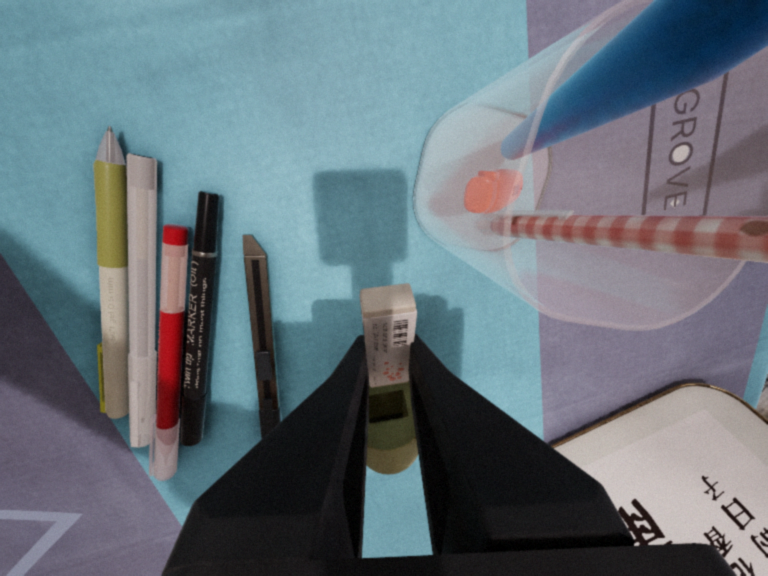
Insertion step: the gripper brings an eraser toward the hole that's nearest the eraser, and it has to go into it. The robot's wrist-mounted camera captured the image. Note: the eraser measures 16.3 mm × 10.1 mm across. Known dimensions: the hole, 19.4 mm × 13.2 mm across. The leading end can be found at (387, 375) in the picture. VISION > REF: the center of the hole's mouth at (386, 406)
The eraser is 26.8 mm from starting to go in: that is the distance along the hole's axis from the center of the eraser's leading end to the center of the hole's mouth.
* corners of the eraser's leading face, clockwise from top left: (368, 367), (404, 362), (408, 382), (370, 388)
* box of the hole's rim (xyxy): [364, 389, 409, 424]
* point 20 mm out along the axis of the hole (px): (384, 388)
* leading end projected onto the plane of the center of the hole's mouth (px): (389, 400)
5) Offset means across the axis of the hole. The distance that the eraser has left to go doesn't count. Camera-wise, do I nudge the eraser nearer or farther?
nearer
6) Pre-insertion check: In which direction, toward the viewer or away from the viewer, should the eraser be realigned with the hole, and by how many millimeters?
Toward the viewer, 2.6 mm
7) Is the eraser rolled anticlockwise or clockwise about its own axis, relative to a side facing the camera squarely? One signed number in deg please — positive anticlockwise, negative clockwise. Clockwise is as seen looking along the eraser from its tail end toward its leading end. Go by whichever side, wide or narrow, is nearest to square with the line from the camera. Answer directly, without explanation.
9.1
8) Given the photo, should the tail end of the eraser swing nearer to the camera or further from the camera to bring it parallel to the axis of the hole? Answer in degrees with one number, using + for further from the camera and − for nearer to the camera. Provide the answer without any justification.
0.1
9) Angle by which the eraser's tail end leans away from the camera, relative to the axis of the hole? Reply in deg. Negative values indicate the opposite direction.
-0.1
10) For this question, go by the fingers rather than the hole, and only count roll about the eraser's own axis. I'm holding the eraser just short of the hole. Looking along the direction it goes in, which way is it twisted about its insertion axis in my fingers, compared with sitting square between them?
Counterclockwise
